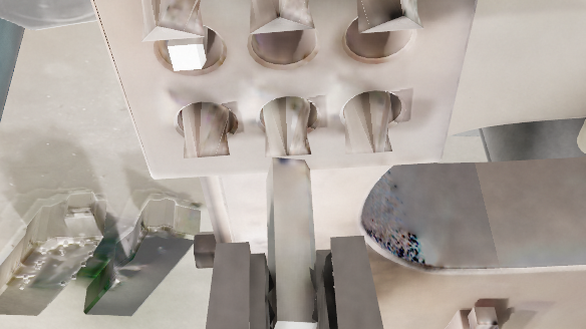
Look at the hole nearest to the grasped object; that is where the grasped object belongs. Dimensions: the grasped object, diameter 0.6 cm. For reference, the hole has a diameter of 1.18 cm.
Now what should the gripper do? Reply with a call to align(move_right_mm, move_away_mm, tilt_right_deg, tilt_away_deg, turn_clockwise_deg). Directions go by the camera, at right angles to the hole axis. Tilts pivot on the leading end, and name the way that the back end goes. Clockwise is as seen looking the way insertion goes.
align(0.3, 0.1, 0, 0, 0)
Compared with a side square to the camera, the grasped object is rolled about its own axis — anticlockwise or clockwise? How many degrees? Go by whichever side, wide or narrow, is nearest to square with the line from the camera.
12 degrees clockwise
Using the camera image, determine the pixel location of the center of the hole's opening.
(284, 44)
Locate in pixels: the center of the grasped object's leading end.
(288, 170)
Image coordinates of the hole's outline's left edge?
(250, 46)
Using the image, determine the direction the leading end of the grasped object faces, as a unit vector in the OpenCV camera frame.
[-0.02, -0.80, 0.59]
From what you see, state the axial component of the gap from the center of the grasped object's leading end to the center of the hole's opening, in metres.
0.0281
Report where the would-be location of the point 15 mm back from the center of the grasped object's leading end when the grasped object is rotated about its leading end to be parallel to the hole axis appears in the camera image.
(292, 255)
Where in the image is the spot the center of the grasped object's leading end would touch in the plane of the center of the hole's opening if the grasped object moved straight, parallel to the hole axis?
(282, 43)
